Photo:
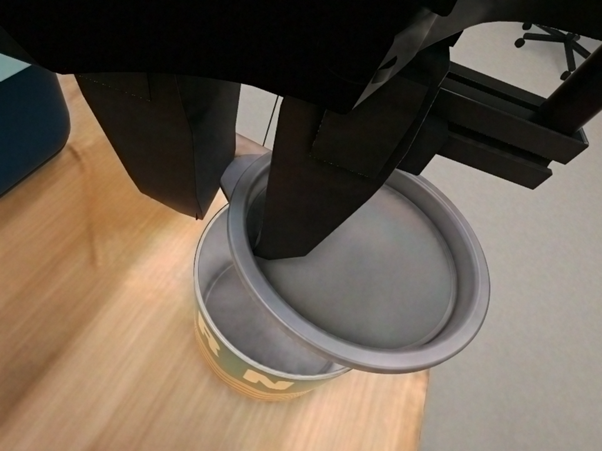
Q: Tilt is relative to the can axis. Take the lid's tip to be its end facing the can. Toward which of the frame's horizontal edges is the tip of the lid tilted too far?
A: Toward the bottom edge
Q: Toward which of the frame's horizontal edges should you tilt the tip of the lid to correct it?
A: Toward the top edge
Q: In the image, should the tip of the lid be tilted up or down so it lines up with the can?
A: up
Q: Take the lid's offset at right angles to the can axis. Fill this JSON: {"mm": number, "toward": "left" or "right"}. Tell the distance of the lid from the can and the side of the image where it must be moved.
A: {"mm": 8.7, "toward": "left"}
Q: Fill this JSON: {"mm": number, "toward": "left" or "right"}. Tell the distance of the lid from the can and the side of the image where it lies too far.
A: {"mm": 8.7, "toward": "right"}
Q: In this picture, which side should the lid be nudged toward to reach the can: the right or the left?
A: It should be nudged toward the left.
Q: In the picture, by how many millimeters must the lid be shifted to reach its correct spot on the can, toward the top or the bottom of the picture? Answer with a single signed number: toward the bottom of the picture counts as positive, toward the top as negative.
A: -2.7 mm
